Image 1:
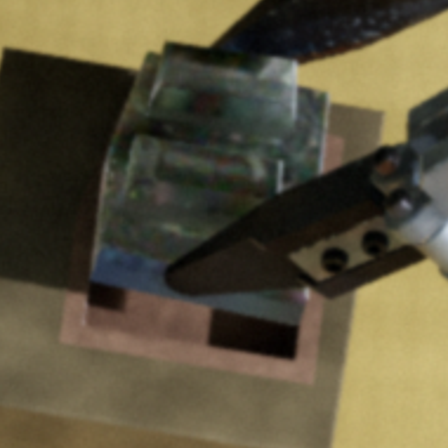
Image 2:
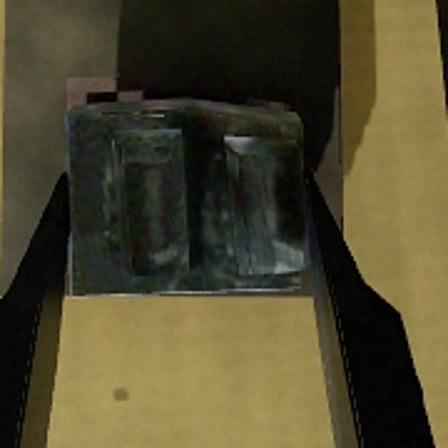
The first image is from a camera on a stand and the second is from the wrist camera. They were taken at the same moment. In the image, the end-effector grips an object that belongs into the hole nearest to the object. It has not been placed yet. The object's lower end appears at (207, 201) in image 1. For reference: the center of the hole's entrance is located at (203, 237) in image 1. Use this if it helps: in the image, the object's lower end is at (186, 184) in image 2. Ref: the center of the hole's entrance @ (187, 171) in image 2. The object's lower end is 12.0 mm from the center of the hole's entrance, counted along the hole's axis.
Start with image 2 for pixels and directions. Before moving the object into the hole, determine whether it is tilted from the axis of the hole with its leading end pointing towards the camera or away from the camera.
Towards
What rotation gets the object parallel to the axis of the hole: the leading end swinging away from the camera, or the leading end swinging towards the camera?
Away
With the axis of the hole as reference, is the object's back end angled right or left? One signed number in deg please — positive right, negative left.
0
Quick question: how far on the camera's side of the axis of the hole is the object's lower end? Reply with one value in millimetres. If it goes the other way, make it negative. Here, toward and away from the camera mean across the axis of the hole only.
0
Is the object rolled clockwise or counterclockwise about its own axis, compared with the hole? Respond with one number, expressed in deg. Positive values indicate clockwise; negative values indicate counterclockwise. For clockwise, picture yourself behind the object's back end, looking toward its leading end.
-1
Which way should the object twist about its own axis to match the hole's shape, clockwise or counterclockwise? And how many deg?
1° clockwise
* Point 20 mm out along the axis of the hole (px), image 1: (212, 176)
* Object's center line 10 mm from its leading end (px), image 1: (216, 171)
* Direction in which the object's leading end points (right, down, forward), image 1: [-0.26, 0.57, 0.78]
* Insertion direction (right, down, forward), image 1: [-0.16, 0.59, 0.79]
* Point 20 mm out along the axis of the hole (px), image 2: (186, 196)
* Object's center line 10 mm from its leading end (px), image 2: (185, 202)
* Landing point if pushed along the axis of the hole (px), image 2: (186, 170)
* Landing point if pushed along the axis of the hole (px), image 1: (202, 237)
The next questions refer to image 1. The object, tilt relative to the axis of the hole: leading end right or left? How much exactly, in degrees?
6° left
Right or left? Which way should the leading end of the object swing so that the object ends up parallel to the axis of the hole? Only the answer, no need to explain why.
Right
